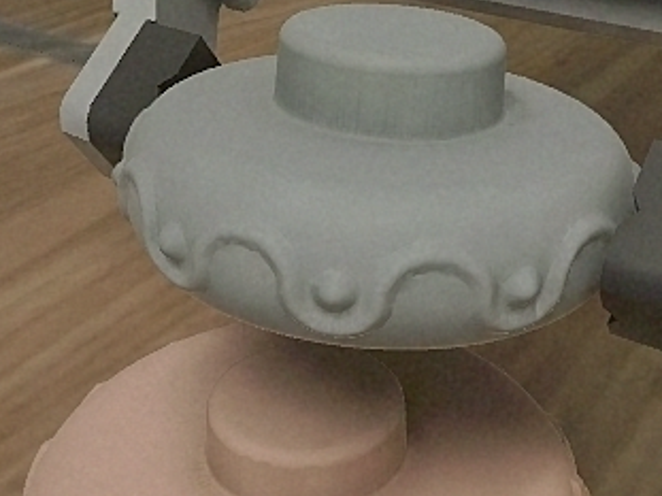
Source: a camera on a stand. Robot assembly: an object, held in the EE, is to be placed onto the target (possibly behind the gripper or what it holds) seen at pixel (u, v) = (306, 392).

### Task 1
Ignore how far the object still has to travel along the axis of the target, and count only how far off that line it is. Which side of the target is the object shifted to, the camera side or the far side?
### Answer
The far side, 2.3 mm.

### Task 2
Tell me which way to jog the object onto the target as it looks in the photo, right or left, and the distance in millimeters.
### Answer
Left, 9.3 millimeters

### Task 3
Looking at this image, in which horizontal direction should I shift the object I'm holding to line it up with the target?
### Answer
To the left.

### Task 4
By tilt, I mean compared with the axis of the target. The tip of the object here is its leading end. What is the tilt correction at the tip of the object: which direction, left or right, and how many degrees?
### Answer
Right, 3°

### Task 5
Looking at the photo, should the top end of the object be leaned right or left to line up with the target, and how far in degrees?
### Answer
Left, 3°

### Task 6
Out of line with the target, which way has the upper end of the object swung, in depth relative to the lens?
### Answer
Away from the lens
